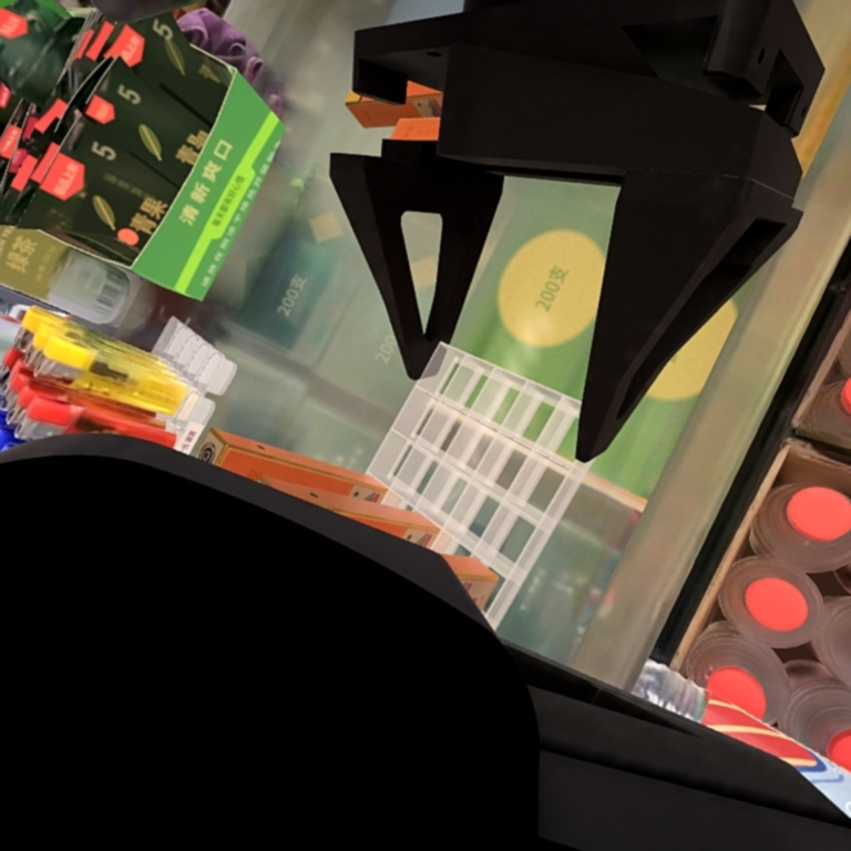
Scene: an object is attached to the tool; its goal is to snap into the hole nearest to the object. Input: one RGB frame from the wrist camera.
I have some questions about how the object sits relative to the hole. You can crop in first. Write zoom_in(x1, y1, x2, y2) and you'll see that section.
zoom_in(410, 550, 550, 690)
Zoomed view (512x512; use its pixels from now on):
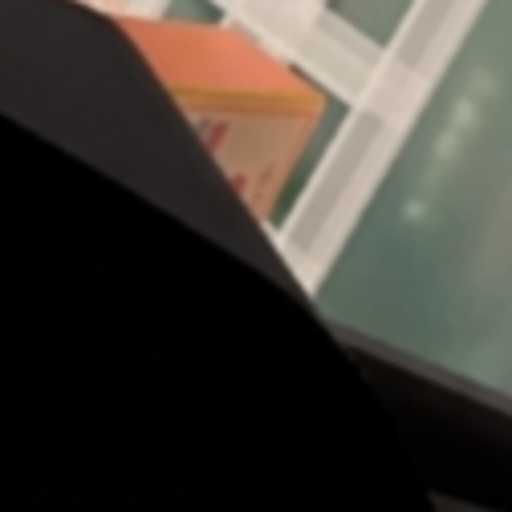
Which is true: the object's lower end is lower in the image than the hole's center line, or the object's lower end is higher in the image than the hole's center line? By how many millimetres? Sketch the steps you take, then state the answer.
Leading end at [234, 150], hole at [236, 153]
Gap along the axis ≈ 1.0 mm
Pushed straight in, it lands at [239, 150]
Its miss has a component of 3.1 px toward the top of the picture
Scale that way ≈ 12.34 px/mm
Offset = 3.1 / 12.34 = 0.3 mm
=> higher, 0.3 mm
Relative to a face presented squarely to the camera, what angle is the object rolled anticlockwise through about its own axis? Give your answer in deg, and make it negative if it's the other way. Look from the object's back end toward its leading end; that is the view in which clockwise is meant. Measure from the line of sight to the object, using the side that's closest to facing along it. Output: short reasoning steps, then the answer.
Across its leading end, its midline runs from [188, 239] to [281, 60]
Square to the camera, that would run from [236, 261] to [232, 44]
So it's rolled about 33° clockwise
=> -33
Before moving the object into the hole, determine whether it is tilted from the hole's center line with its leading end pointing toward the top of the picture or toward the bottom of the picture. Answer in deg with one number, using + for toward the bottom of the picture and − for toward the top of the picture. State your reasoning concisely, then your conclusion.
Leading end at [234, 150]
10 mm back along its center line: [168, 149]
If it were straight, that would be at [179, 151]
The difference has a component of 1.7 px toward the top of the picture
At about 13.1 px/mm, that's 1.7 / 13.1 = 0.1 mm
Its back end leans asin(0.1 / 10) = 1° that way, so its leading end points toward the bottom of the picture
=> 1
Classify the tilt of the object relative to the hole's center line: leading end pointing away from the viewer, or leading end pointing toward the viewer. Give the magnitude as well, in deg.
toward, 6 deg
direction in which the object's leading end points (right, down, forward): [0.61, 0.27, 0.74]
